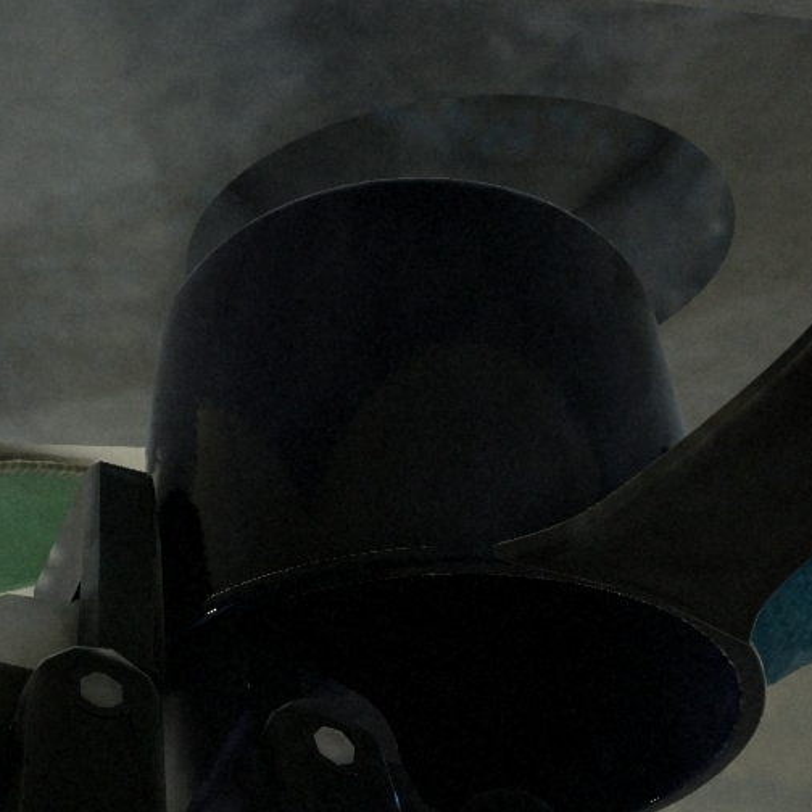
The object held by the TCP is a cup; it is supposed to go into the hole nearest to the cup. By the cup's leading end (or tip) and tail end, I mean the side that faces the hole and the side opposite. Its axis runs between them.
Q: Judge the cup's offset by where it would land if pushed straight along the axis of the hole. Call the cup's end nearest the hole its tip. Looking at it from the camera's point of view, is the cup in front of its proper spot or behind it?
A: behind
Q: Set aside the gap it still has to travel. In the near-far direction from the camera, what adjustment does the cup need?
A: Move it nearer the camera.
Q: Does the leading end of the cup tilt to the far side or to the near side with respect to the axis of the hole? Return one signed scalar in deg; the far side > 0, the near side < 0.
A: 14
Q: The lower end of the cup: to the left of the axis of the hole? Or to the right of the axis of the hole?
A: left
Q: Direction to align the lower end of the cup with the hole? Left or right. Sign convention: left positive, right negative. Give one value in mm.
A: -8.7
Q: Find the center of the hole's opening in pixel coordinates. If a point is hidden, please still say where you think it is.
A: (458, 267)
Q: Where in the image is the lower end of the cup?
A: (405, 351)
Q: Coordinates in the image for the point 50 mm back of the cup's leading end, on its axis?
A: (427, 657)
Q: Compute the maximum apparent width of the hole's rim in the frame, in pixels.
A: 550 px
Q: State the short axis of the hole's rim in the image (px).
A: 288 px
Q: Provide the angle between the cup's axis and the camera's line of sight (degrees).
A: 48°
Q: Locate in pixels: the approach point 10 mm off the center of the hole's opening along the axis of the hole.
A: (464, 328)
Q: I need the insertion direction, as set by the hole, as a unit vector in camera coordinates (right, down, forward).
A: [-0.06, -0.92, 0.40]
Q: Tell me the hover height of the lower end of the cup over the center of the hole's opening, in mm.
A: 11.0 mm
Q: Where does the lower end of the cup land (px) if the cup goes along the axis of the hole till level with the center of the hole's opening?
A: (400, 285)
